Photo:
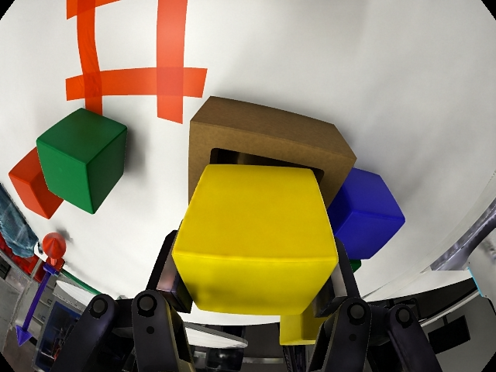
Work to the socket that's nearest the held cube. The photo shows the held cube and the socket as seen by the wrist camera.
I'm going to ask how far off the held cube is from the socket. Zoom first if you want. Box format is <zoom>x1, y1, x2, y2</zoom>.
<zoom>160, 70, 450, 360</zoom>
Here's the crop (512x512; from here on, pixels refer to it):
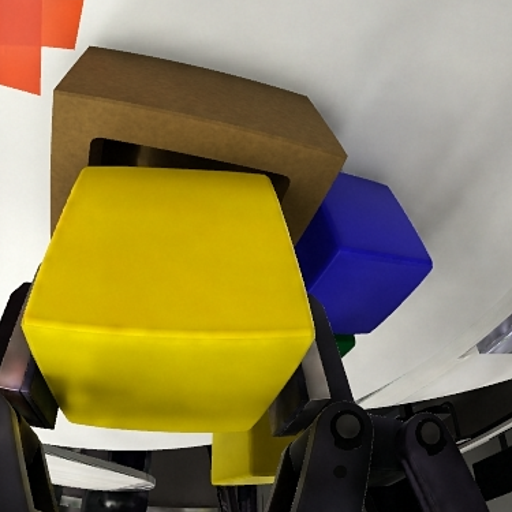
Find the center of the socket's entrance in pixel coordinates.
x=173, y=230
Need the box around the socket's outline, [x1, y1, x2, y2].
[79, 135, 294, 295]
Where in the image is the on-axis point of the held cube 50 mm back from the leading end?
x=169, y=400
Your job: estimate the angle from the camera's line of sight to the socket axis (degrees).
44°
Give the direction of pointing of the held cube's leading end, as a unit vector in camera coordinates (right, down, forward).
[0.04, -0.60, 0.80]
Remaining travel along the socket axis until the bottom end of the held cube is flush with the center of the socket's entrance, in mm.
2.7 mm
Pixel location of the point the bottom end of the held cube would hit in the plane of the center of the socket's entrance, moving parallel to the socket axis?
x=172, y=232
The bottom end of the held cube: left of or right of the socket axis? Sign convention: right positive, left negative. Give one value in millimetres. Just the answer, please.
-0.4
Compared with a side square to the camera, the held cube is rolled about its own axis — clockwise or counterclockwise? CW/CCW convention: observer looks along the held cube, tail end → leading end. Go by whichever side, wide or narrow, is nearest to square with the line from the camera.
clockwise
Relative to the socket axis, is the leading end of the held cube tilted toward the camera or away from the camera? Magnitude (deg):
away, 3°
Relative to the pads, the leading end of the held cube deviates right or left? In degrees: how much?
0°
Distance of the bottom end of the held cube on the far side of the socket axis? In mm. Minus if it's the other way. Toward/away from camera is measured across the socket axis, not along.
0.6
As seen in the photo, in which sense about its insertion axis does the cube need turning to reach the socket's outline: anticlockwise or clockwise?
clockwise
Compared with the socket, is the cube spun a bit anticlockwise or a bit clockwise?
anticlockwise
